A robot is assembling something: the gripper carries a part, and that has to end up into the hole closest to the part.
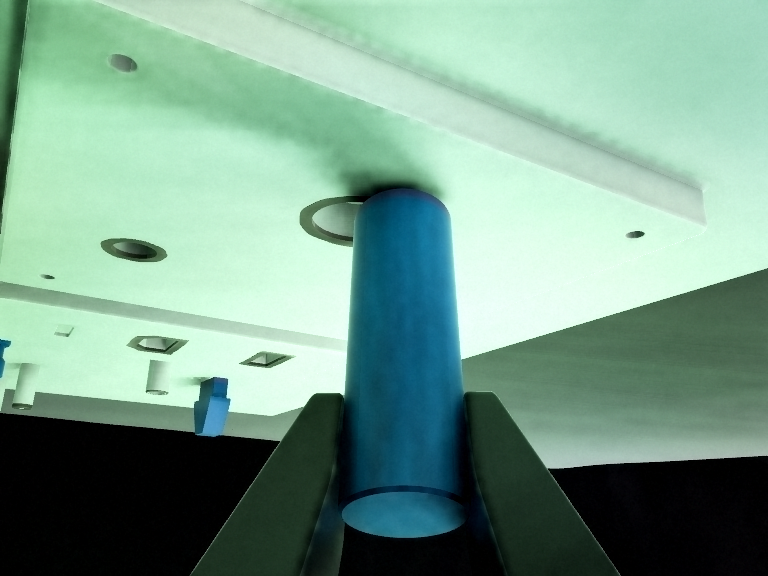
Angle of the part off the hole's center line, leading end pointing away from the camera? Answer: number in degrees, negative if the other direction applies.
20.0

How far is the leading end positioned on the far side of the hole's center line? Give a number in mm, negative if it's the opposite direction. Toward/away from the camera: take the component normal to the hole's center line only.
-9
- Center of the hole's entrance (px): (359, 223)
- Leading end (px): (402, 222)
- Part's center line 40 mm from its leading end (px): (404, 444)
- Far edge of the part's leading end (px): (400, 254)
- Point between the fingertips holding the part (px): (413, 405)
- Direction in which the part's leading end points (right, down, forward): [0.01, -0.78, 0.63]
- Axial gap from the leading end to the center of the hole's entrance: 4 mm
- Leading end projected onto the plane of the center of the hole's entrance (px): (403, 201)
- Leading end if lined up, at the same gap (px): (358, 242)
